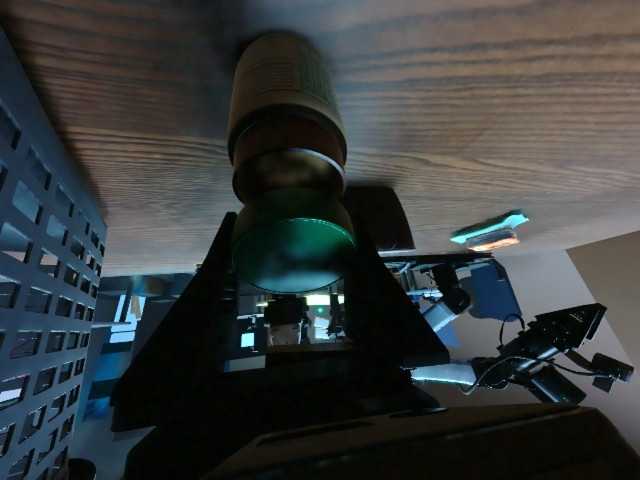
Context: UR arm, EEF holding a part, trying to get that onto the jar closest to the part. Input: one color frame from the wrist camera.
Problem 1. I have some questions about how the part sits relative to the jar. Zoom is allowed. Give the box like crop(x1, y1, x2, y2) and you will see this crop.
crop(170, 100, 420, 350)
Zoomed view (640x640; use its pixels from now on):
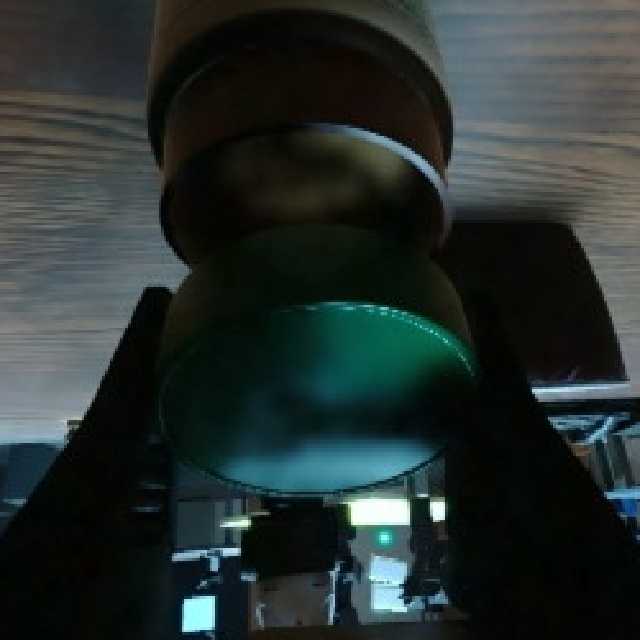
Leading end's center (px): (321, 349)
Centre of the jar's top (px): (312, 236)
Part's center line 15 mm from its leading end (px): (324, 401)
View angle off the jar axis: 54°
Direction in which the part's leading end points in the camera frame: [-0.12, -0.74, 0.66]
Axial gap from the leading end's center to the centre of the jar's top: 18 mm
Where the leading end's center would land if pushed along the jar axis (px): (317, 282)
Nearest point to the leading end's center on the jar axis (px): (316, 312)

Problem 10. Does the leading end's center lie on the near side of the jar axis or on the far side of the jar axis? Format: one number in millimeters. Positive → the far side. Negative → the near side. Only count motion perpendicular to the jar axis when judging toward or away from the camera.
19

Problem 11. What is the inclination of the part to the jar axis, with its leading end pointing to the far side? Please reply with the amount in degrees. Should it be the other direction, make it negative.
20

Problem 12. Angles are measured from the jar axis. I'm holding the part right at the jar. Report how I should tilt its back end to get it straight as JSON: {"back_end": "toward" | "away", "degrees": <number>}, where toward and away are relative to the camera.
{"back_end": "away", "degrees": 20}

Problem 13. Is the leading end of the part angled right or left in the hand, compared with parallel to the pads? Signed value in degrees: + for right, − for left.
0
